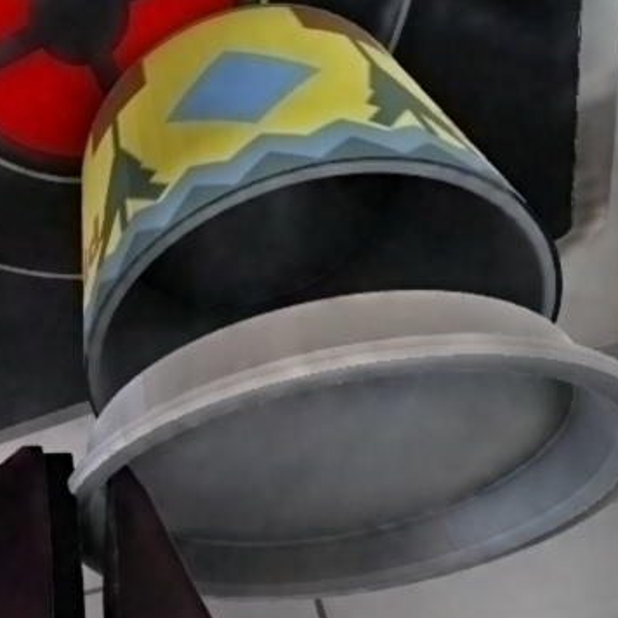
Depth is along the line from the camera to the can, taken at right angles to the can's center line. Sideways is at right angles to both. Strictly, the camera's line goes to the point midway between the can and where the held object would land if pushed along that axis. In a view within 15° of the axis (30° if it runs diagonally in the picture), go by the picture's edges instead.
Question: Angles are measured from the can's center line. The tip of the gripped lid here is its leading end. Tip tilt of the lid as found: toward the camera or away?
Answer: As found, the tip is tilted 8.7° toward the camera.

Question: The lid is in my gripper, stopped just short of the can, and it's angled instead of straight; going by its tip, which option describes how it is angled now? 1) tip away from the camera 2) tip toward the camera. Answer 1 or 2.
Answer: 2

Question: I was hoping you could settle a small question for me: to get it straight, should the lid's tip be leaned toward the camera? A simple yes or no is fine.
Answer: No

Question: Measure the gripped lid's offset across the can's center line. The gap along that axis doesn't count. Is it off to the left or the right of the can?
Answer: left

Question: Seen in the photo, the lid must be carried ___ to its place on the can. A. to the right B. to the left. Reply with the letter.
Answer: A

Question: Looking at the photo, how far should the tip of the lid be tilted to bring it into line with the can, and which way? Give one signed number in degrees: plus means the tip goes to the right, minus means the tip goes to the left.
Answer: -2.8°

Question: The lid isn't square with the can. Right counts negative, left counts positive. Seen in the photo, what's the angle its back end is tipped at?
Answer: 2.8°
